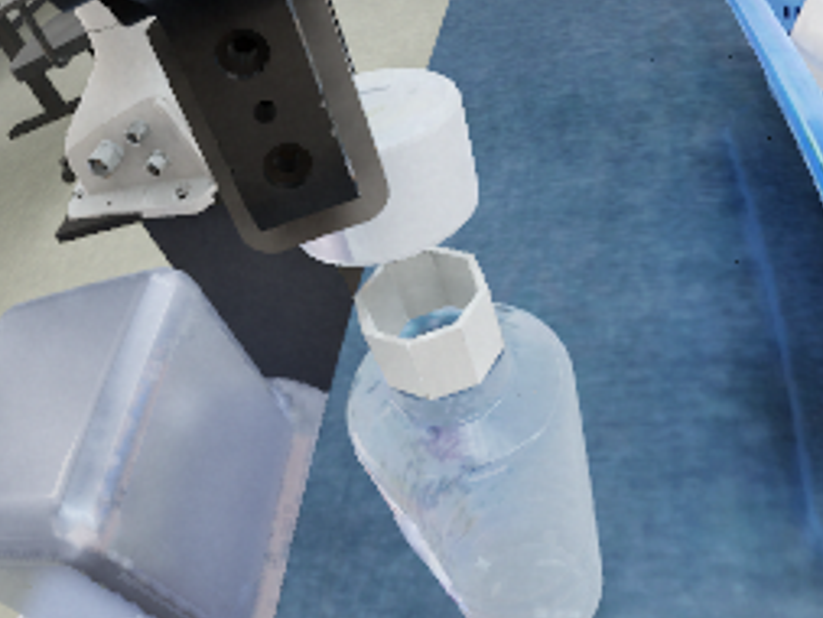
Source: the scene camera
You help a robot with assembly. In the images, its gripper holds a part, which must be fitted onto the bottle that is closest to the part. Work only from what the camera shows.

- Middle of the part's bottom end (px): (387, 212)
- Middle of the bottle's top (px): (418, 292)
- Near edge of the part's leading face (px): (408, 261)
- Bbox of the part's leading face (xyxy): [299, 164, 479, 270]
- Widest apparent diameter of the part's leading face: 186 px
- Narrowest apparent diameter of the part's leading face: 95 px
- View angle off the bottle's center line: 47 degrees
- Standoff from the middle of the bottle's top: 21.0 mm
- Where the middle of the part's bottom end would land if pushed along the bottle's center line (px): (419, 291)

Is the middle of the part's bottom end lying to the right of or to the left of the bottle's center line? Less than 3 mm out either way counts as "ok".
ok

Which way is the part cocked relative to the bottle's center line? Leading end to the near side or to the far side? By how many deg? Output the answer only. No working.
Near side, 4 degrees

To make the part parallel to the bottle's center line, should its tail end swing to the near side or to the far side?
Near side

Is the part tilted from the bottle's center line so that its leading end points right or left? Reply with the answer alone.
Left

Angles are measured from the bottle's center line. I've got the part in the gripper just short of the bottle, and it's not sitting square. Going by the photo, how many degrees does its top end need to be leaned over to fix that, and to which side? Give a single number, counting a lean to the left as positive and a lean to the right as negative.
5°
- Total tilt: 7 degrees
